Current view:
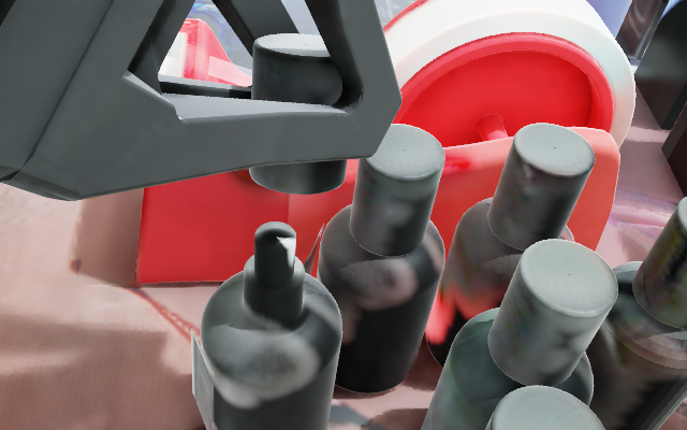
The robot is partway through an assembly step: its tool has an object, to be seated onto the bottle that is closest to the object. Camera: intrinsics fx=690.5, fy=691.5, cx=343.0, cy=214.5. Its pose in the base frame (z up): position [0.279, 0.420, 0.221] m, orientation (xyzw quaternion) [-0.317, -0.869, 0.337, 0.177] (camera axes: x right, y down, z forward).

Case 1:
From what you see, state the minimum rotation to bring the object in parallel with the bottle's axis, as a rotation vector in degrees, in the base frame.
[-14, 13, 0]

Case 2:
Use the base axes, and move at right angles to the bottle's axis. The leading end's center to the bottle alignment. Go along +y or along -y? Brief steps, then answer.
Move right ≈ -4.1 mm, along [-0.75, 0.66, 0.00]
Move to the far side ≈ -9.3 mm, along [-0.66, -0.75, 0.00]
y: -4.1 × 0.66 + -9.3 × -0.75 = 4.3 mm
So: +y

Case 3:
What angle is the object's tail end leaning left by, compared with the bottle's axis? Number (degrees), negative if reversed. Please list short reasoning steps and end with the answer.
Leading end at (297,175)
20 mm back along its center line: (303,85)
If it were straight, that would be at (302,100)
The difference has a component of 0.7 px right
At about 5.03 px/mm, that's 0.7 / 5.03 = 0.1 mm
Its tail end leans asin(0.1 / 20) = 0° that way
So: 0

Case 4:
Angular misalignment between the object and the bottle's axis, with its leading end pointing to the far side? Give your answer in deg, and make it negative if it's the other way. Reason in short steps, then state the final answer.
If it were straight, the object would be seen about 48° from end-on
It's seen about 67° from end-on
Its tail end leans 67 - 48 = 19° to the far side, so its leading end points to the near side
So: -19

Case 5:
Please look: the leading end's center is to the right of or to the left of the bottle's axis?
Right

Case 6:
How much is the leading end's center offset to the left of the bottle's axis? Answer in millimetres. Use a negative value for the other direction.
-4.1

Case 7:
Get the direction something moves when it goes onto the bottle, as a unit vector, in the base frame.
[0.00, 0.00, -1.00]

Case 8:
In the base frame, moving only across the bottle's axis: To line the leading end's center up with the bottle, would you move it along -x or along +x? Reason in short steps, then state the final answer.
Move right ≈ -4.1 mm, along [-0.75, 0.66, 0.00]
Move to the far side ≈ -9.3 mm, along [-0.66, -0.75, 0.00]
x: -4.1 × -0.75 + -9.3 × -0.66 = 9.2 mm
So: +x

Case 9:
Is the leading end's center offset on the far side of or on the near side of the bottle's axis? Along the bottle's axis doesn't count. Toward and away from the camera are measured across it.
Far side

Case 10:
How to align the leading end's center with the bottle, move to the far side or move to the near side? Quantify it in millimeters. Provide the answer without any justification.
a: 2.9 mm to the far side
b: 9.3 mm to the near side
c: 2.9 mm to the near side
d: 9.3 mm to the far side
b

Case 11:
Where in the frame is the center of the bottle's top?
(275,236)

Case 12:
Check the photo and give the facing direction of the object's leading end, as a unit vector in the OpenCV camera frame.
[-0.09, 0.90, 0.44]

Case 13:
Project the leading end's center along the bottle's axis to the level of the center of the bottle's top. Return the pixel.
(295,207)

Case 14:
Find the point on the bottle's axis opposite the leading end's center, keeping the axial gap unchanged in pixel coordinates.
(276,205)
